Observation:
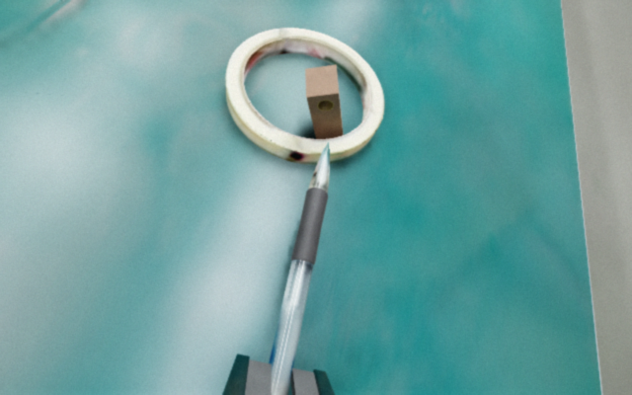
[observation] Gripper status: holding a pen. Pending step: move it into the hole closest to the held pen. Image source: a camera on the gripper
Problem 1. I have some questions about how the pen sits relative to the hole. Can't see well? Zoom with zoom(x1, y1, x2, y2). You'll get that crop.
zoom(260, 70, 410, 220)
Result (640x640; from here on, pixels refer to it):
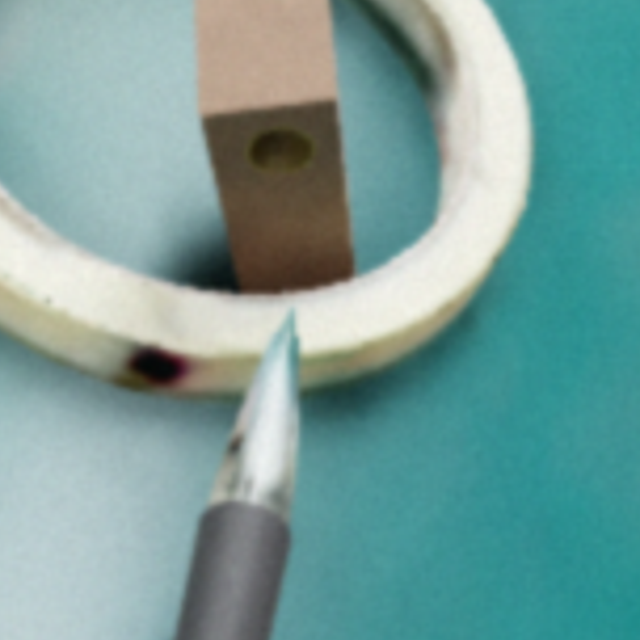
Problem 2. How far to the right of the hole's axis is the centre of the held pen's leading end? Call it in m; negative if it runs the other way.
0.0001
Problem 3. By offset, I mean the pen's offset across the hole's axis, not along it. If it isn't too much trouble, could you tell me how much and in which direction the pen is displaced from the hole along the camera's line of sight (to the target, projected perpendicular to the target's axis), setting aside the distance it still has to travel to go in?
2.6 mm toward the camera
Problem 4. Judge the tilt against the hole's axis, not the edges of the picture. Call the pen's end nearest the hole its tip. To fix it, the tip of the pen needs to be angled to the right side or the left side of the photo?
It needs to be angled to the left side.
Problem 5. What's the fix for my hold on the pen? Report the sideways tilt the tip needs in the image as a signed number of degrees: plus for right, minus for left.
-13°
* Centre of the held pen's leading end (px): [292, 308]
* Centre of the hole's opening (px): [280, 151]
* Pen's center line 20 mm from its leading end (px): [258, 469]
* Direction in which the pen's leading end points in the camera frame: [0.19, -0.89, 0.42]
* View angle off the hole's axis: 50 degrees
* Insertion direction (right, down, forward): [-0.04, -0.91, 0.42]
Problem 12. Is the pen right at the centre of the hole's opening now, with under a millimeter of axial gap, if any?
No
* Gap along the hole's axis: 0.0238 m
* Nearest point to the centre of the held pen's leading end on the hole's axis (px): [291, 322]
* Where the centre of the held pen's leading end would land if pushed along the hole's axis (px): [280, 135]
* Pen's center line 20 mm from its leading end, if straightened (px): [302, 472]
